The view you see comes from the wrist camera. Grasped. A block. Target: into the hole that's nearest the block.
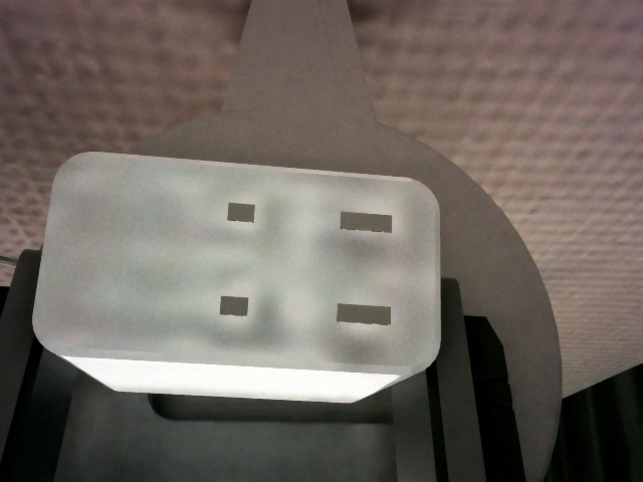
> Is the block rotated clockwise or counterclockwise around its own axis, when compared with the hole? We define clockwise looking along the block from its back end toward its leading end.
Clockwise
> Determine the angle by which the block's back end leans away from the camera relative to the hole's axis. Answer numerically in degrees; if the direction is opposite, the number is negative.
-6
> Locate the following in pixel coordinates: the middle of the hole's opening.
(297, 338)
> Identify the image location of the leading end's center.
(240, 325)
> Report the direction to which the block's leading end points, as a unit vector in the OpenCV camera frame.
[-0.12, 0.28, 0.95]
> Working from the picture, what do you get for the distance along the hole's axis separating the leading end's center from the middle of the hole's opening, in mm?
5.8
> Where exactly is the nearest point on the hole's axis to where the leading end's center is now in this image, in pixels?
(300, 330)
